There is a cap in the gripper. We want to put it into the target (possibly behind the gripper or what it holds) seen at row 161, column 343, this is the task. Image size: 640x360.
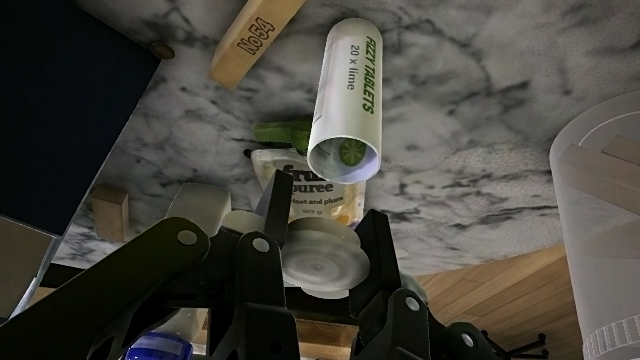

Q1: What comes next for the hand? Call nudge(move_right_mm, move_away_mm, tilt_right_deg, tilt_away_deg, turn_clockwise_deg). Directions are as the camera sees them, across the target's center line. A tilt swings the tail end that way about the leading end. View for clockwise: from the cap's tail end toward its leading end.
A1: nudge(5.3, -2.0, 3, 4, 0)
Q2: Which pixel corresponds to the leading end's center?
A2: (321, 240)
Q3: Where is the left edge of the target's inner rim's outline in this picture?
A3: (308, 157)
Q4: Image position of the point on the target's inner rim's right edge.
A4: (378, 164)
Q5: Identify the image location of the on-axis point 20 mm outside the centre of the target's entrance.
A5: (340, 202)
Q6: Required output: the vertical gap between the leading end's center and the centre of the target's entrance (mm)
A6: 35.5
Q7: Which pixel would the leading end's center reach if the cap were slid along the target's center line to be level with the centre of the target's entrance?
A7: (330, 163)
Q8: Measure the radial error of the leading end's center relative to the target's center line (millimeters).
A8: 5.7
